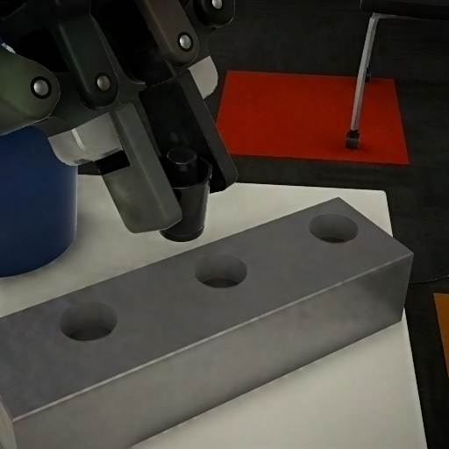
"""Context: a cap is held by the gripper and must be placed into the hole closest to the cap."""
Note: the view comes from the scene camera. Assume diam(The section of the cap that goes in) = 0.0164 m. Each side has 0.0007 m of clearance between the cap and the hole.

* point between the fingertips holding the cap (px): [183, 206]

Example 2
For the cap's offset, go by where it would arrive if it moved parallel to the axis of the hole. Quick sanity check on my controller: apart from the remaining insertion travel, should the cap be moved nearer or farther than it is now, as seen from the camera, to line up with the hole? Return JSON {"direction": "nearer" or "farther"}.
{"direction": "farther"}

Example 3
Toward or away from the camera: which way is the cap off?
Toward the camera
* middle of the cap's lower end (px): [181, 227]
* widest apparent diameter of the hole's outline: 54 px
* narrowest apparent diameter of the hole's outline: 33 px
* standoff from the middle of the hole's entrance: 19.2 mm

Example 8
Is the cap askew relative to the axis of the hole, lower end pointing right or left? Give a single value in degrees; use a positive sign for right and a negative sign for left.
-1

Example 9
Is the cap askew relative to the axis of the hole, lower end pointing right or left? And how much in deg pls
1° left
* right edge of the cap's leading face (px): [204, 227]
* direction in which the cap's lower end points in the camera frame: [-0.04, 0.76, 0.64]
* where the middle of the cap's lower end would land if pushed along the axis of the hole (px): [182, 274]

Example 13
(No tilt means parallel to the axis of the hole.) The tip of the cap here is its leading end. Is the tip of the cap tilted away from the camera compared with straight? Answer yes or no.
yes

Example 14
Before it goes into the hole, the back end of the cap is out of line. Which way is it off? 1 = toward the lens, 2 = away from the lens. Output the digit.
1
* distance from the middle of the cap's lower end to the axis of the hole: 13.0 mm
